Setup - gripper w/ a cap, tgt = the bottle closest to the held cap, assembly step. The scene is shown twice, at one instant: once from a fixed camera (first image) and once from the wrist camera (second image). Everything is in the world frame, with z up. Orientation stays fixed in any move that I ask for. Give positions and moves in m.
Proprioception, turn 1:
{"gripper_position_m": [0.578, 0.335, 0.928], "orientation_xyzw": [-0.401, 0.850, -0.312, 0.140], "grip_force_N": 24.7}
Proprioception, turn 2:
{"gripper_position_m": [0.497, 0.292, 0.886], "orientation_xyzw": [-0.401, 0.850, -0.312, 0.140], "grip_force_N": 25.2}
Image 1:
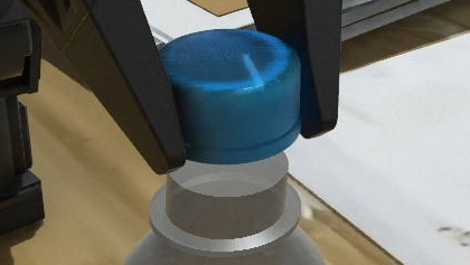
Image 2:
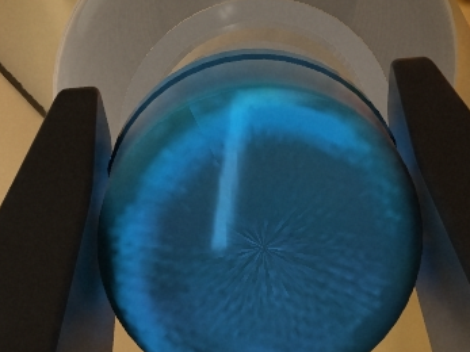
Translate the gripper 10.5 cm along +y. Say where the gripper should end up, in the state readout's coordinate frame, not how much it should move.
[0.497, 0.397, 0.886]

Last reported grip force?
25.2 N

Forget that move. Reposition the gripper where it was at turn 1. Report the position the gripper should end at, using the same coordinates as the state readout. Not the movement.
[0.578, 0.335, 0.928]
